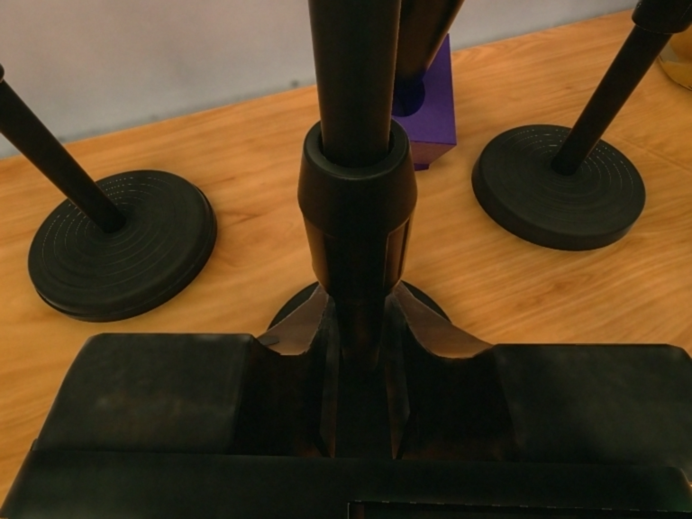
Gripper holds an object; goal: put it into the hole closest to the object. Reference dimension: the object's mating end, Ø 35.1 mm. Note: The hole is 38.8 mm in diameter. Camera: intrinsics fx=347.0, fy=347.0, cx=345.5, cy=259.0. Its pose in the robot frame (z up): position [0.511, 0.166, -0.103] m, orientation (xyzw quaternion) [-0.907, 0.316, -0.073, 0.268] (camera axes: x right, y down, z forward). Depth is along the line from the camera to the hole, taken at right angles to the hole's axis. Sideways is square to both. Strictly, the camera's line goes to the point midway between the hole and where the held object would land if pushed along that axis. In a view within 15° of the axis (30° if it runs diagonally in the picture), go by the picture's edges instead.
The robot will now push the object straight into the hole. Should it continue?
Not yet. Swing the object's tail end 9° right, pivoting on its leading end. Move the object 7.8 mm right and 4.6 mm to the near side. Then guide it straight in.
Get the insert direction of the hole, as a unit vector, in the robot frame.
[0.03, 0.53, -0.85]
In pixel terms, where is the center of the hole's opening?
(397, 87)
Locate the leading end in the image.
(397, 65)
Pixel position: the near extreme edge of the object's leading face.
(382, 86)
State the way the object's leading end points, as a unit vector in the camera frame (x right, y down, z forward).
[-0.15, 0.18, 0.97]
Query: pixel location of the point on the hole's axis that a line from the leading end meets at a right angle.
(403, 79)
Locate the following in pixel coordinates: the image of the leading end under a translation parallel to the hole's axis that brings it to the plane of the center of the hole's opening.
(391, 74)
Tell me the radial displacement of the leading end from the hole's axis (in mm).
9.0 mm
